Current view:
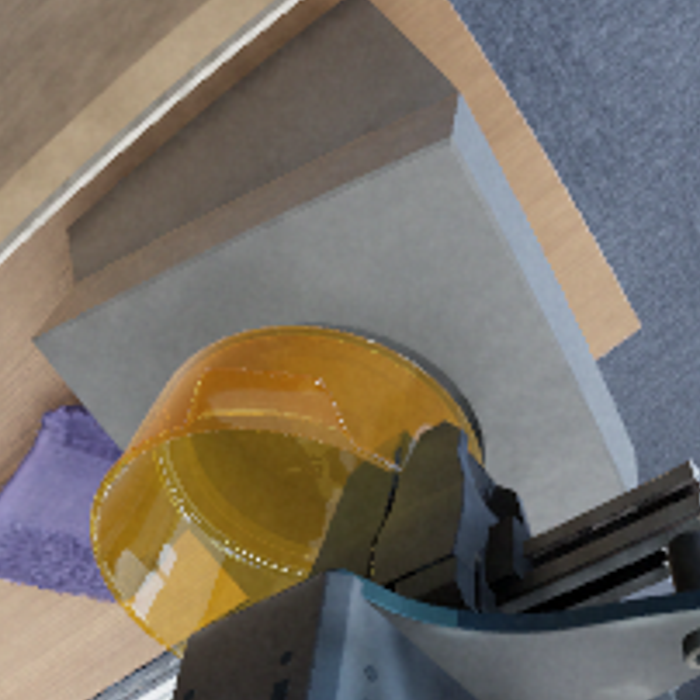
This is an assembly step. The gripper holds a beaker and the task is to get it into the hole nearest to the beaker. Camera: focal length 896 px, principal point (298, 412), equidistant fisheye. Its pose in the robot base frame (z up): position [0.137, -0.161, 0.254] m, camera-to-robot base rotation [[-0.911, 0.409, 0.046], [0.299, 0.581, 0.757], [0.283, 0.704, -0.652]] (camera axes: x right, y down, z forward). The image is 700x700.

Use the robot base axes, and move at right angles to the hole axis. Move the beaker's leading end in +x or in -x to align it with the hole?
+x
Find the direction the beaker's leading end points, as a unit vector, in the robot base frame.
[-0.40, 0.31, -0.86]
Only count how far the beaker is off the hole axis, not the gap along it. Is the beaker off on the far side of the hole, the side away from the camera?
No
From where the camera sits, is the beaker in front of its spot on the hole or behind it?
in front
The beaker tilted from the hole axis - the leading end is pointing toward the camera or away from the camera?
away
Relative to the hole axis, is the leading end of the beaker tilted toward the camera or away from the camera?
away
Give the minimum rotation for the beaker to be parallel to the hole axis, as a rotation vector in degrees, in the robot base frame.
[-2, 1, 1]
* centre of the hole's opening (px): (333, 450)
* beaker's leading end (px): (315, 465)
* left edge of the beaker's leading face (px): (158, 417)
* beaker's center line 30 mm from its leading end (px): (287, 553)
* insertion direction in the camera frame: [0.21, -0.62, 0.76]
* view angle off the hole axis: 43 deg
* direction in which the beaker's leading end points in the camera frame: [0.21, -0.59, 0.78]
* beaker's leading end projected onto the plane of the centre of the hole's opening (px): (336, 397)
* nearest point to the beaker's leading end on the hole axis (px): (314, 519)
